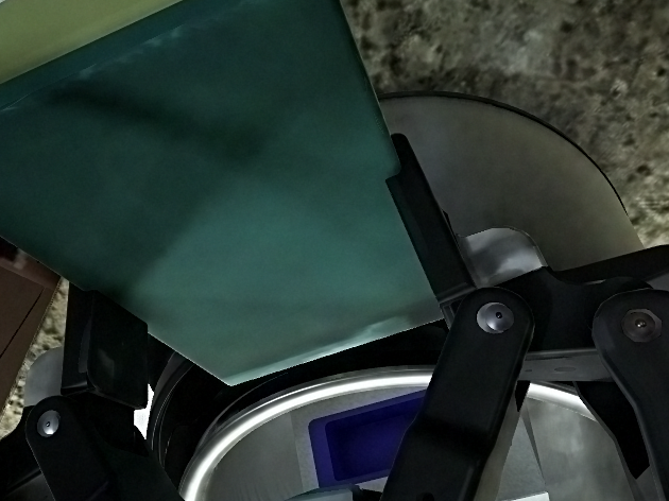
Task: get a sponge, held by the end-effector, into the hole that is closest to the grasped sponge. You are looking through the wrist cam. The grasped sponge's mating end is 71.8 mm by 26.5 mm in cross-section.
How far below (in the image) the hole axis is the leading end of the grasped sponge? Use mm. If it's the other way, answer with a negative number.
-9.1

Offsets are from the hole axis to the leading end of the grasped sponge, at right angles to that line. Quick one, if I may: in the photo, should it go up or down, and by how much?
Down, 9.1 mm

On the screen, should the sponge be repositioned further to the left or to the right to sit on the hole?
It should be repositioned further to the left.

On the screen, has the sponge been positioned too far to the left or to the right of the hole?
It has been positioned too far to the right.

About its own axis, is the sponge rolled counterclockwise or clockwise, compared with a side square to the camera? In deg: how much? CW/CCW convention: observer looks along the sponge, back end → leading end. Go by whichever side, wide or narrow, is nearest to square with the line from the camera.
Clockwise, 22°

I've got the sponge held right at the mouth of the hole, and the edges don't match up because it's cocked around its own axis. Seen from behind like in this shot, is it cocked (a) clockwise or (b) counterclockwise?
b

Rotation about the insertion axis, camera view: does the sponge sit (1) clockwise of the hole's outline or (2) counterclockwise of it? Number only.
2

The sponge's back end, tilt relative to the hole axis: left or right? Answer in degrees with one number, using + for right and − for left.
+1

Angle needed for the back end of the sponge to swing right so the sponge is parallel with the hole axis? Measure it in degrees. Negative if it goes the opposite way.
-1

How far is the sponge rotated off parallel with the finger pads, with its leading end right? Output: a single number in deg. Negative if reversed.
-1

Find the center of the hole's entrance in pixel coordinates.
(403, 432)

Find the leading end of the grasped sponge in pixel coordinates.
(329, 314)

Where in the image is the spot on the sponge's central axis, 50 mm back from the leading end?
(271, 242)

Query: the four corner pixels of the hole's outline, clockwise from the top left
(323, 423), (472, 383), (491, 443), (335, 481)

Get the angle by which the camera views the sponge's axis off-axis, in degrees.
26°

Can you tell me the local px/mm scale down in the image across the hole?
2.2

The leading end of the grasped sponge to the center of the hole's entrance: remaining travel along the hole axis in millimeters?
132.3 mm

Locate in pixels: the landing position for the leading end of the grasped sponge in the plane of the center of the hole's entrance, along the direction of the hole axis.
(411, 412)

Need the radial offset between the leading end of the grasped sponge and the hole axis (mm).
10.2 mm
